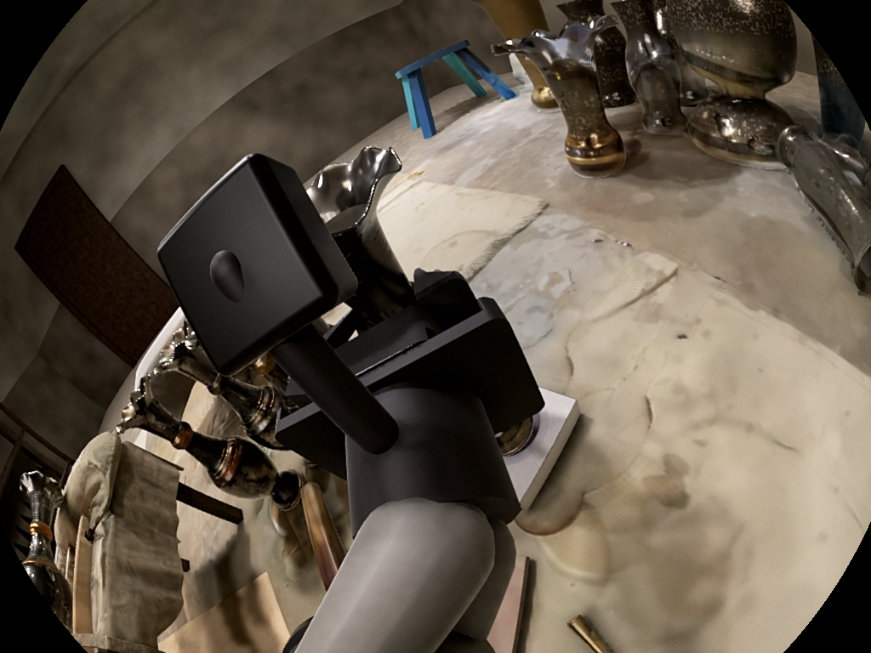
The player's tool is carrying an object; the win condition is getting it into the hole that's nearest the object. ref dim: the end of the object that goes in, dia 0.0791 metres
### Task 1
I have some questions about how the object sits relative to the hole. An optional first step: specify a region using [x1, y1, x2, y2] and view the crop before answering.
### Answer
[300, 200, 630, 530]
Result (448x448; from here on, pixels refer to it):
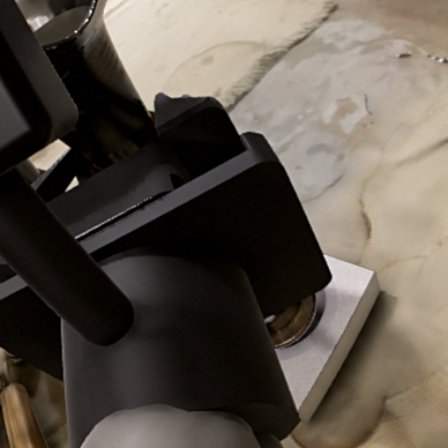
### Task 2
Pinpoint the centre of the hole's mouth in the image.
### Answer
[278, 304]
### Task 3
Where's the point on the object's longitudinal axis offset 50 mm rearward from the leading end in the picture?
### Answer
[252, 284]
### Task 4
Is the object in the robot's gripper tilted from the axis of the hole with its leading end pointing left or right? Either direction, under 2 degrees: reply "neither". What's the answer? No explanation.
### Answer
neither
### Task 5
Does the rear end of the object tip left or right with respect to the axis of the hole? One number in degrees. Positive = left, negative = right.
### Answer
-1
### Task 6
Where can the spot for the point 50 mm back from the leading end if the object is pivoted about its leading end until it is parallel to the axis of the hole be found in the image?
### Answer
[250, 280]
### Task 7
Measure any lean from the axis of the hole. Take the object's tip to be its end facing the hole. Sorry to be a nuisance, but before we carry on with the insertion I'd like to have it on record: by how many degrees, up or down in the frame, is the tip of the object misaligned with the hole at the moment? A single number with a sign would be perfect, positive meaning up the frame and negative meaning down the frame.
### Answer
+5°
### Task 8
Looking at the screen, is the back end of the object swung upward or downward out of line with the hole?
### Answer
downward
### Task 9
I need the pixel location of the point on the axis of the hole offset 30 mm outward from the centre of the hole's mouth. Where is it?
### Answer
[267, 289]
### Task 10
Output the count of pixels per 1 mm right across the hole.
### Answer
1.2
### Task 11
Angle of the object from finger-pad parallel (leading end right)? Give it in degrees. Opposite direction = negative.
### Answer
1
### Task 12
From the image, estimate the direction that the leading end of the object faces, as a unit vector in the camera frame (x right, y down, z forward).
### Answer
[0.44, 0.56, 0.70]
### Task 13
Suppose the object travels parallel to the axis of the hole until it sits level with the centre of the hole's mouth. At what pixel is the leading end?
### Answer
[273, 308]
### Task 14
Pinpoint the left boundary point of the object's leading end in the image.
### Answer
[227, 315]
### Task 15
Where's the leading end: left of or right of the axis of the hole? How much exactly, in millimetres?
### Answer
left, 5.0 mm
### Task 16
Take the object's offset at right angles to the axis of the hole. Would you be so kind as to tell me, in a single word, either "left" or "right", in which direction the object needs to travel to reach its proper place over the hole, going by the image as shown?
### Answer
right
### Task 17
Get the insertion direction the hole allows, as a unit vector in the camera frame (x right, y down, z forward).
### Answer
[0.46, 0.61, 0.64]
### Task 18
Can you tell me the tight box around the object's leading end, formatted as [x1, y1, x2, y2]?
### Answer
[227, 263, 316, 350]
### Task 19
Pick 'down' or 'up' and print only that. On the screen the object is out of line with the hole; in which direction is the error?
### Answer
down
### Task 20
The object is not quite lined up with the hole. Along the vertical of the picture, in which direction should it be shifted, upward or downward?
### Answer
Upward
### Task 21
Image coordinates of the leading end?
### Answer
[271, 305]
